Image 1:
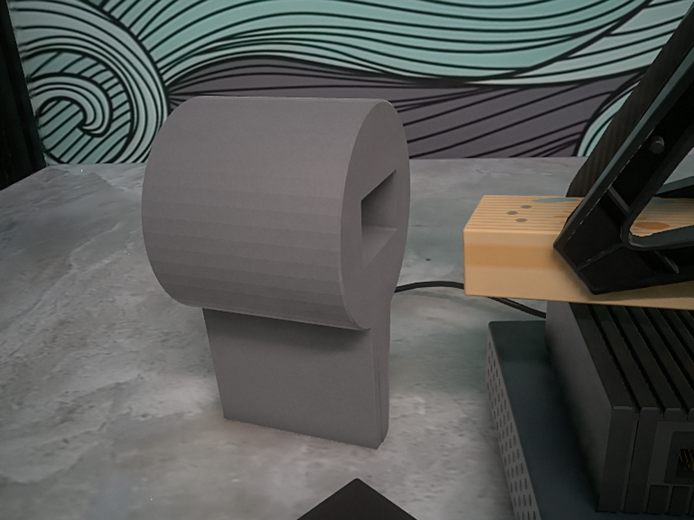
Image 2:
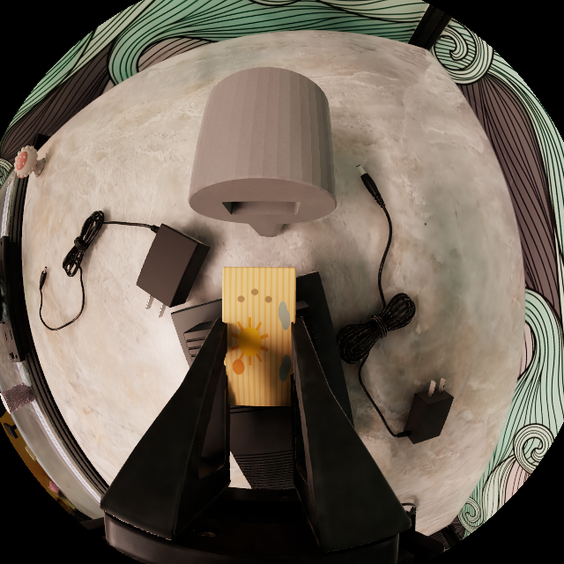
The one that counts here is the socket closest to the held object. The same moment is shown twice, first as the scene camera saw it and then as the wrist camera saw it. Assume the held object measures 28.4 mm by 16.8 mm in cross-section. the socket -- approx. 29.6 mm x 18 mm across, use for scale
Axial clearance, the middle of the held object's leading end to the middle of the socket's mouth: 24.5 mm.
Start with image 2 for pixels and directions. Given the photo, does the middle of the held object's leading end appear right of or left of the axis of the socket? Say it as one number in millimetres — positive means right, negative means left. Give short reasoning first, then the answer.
Leading end at (260, 268), socket at (262, 208)
Gap along the axis ≈ 24.5 mm
Pushed straight in, it lands at (261, 211)
Its miss has a component of 0.2 px left
Scale that way ≈ 2.4 px/mm
Offset = 0.2 / 2.4 = 0.1 mm
Answer: -0.1

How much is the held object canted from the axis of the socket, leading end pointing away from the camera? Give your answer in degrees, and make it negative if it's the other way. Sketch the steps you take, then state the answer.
Leading end at (260, 268)
50 mm back along its center line: (260, 381)
If it were straight, that would be at (260, 379)
The difference has a component of 2.8 px closer to the camera
At about 1.01 px/mm, that's 2.8 / 1.01 = 2.8 mm
Its rear end leans asin(2.8 / 50) = 3° that way, so its leading end points farther from the camera
Answer: +3

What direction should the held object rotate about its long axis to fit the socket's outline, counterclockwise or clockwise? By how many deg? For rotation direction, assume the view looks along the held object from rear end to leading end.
counterclockwise, 1°

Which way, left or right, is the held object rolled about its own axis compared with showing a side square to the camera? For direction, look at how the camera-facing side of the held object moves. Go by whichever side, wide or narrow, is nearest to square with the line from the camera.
left

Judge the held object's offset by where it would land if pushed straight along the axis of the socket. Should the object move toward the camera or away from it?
toward

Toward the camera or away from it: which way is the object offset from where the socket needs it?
Away
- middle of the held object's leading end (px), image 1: (473, 242)
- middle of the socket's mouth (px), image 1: (380, 217)
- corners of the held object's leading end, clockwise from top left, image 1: (482, 194), (483, 253), (463, 296), (461, 229)
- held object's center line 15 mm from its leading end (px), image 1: (535, 244)
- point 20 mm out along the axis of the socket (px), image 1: (456, 223)
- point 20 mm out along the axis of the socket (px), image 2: (260, 256)
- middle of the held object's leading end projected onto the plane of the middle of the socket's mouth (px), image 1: (380, 234)

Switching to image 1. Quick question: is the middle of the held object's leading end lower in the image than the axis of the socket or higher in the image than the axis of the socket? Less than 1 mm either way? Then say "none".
lower

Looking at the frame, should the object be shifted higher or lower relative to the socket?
Higher
